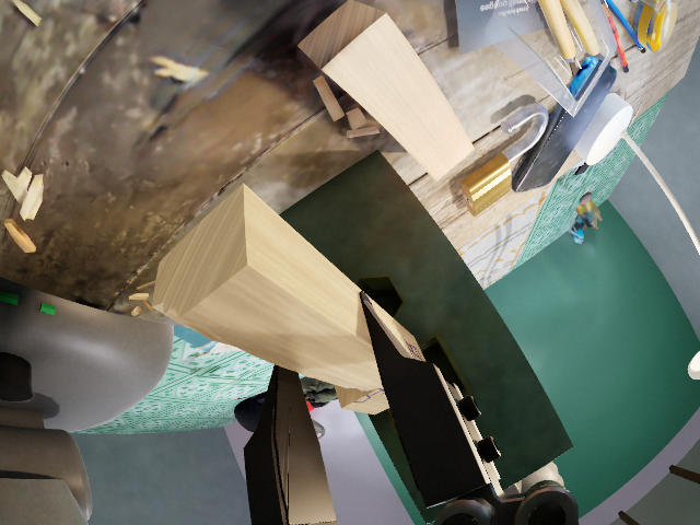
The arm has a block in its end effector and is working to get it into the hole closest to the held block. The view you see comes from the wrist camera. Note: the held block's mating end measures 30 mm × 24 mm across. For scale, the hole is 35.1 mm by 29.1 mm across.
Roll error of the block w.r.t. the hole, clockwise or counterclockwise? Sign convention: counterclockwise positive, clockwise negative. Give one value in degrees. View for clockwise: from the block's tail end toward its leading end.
-1.3
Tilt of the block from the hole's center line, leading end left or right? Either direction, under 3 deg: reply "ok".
right
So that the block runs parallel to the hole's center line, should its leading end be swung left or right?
left
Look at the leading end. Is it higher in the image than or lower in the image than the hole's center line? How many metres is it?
0.004 m higher
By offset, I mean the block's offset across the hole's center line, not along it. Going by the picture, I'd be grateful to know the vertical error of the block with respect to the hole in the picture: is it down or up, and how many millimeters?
Up, 4 mm
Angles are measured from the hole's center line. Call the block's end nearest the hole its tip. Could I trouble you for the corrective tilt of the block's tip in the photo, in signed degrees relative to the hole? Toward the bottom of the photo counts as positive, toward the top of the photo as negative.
-12.1°
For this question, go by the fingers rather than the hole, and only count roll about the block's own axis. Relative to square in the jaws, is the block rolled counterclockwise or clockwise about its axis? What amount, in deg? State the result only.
0.2 deg clockwise
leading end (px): (394, 376)
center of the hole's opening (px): (416, 383)
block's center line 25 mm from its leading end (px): (368, 363)
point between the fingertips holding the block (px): (322, 322)
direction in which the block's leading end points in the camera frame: [0.50, 0.49, 0.72]
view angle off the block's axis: 24.8 deg
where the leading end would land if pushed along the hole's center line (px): (397, 375)
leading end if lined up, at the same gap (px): (414, 384)
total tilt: 15.9 deg
